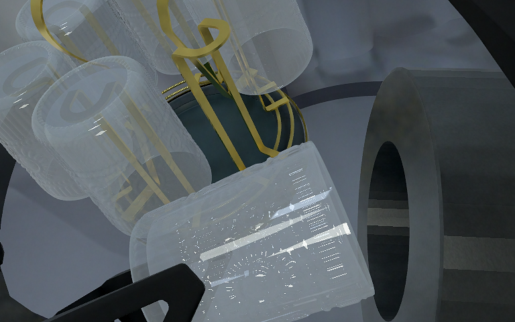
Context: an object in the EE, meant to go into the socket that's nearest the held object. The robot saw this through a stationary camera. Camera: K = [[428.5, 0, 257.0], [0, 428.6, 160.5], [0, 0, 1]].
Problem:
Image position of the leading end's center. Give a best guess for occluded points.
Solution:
(341, 214)

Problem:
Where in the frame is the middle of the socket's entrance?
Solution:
(384, 228)

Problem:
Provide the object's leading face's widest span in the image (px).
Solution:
167 px

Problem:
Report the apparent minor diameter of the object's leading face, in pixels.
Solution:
9 px

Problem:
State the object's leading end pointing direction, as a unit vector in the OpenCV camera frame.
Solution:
[0.92, -0.37, -0.08]

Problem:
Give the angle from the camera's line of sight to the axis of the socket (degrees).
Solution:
77°

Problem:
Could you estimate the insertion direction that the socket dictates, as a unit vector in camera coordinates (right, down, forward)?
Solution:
[1.00, 0.04, -0.06]

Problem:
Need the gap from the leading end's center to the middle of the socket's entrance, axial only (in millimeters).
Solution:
19.5 mm

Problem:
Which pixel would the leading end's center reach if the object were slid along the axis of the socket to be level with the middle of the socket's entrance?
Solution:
(382, 216)

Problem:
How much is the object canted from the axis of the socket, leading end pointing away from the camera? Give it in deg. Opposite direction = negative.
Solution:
-5

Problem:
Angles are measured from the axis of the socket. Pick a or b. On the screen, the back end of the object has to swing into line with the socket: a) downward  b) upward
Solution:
b

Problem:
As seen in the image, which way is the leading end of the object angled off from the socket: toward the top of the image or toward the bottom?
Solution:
top

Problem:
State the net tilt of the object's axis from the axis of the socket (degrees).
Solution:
24°
